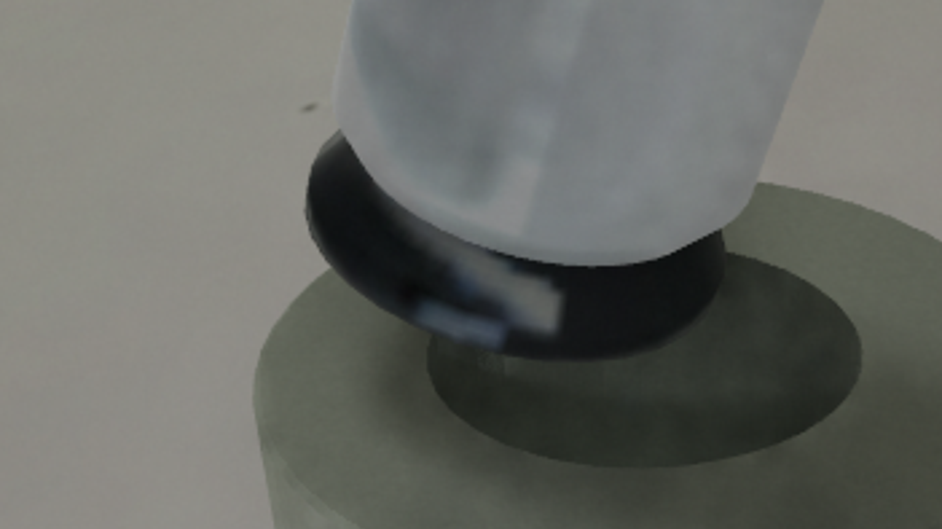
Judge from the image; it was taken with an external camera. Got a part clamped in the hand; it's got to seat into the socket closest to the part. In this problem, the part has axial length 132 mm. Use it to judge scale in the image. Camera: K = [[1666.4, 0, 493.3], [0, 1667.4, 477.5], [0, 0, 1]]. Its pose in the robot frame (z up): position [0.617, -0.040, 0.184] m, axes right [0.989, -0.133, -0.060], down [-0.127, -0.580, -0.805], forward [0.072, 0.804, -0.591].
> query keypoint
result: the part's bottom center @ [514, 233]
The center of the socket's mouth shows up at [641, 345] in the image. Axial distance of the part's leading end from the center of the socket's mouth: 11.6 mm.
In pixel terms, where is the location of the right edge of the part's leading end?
[717, 270]
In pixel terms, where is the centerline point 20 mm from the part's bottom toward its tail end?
[557, 60]
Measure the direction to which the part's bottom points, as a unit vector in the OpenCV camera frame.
[-0.20, 0.74, 0.64]
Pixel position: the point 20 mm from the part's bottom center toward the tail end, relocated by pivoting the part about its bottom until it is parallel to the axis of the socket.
[503, 49]
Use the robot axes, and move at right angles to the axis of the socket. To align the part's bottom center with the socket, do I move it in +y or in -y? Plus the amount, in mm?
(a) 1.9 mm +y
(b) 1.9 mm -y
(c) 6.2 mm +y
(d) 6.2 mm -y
d
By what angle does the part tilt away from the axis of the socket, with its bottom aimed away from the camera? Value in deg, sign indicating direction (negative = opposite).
+4.6
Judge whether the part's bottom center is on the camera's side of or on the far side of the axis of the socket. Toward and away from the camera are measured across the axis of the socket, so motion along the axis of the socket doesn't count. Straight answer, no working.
far side
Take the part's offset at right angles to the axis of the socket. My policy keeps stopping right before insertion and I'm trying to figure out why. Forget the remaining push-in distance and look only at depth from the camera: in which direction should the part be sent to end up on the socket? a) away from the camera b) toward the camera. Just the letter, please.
b
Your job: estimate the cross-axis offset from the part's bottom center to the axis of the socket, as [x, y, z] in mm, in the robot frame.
[12.1, -6.2, 0.0]
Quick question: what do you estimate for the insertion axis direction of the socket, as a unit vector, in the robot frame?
[0.00, 0.00, -1.00]
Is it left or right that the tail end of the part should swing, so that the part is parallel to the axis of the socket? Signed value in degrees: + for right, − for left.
-15.0
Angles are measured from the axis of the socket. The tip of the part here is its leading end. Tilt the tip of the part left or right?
Right
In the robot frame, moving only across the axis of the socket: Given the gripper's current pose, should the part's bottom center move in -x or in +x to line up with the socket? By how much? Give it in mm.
+x, 12.1 mm
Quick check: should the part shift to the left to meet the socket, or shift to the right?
It should shift to the right.
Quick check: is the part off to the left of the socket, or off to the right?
It's off to the left.
